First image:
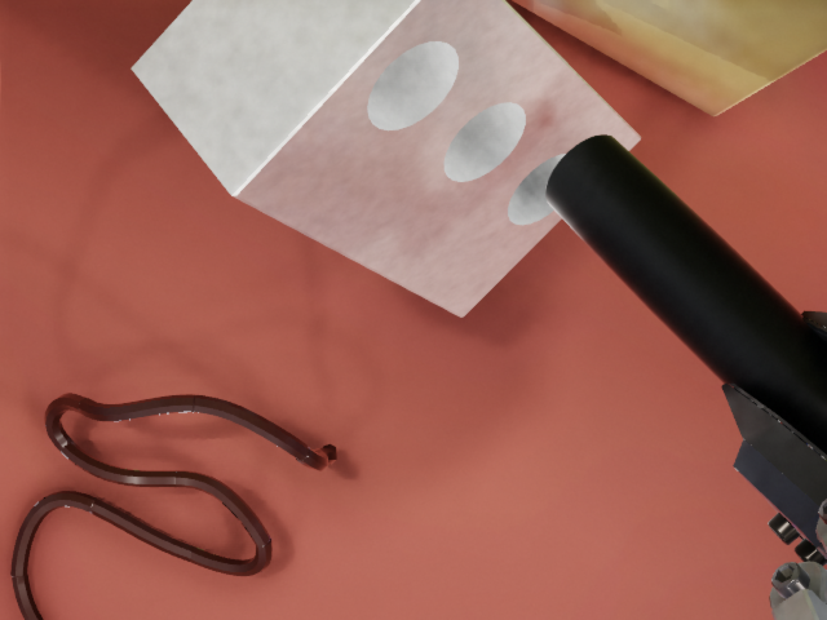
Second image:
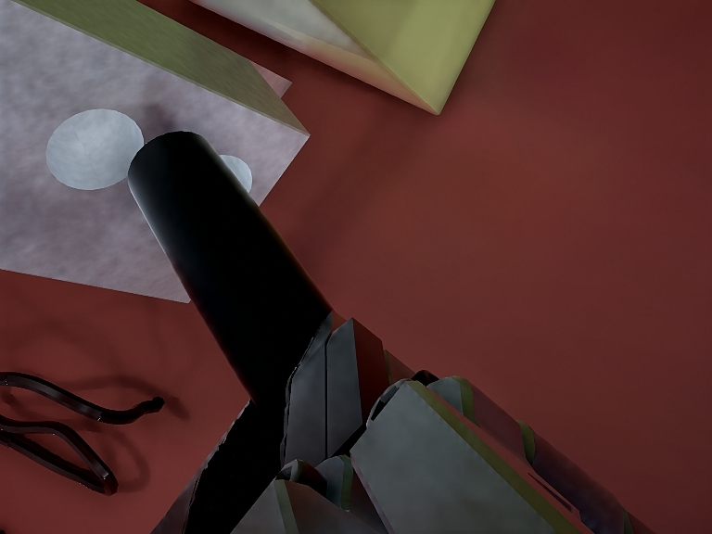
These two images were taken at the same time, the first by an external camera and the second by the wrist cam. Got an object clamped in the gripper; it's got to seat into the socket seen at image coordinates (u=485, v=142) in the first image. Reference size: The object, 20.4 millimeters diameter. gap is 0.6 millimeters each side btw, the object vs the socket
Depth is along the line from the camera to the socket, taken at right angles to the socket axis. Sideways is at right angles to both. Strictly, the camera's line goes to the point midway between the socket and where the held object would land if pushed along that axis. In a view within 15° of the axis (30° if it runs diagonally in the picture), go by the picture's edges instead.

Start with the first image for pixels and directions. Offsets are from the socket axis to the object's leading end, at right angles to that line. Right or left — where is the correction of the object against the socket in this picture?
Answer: Left
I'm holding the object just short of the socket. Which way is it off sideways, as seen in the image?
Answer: Right.
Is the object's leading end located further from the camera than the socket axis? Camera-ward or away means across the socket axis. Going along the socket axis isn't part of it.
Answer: yes
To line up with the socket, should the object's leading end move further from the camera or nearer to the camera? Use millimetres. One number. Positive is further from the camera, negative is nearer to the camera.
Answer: -6.2
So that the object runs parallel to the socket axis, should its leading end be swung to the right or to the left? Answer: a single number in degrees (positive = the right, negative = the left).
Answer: +1
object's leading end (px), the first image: (579, 169)
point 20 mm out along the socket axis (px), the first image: (541, 202)
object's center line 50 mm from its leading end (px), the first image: (740, 326)
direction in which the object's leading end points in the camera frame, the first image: [-0.58, -0.66, 0.47]
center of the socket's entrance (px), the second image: (96, 150)
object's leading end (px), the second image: (171, 168)
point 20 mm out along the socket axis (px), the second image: (124, 204)
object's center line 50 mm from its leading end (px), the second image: (277, 328)
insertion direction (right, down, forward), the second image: [-0.49, -0.65, 0.58]
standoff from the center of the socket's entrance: 17.2 mm
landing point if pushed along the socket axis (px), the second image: (144, 124)
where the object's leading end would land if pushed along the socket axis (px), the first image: (530, 119)
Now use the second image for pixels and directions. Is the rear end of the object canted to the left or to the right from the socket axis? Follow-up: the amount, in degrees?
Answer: right, 2°
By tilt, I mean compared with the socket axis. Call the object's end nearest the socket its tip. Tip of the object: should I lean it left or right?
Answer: Right.
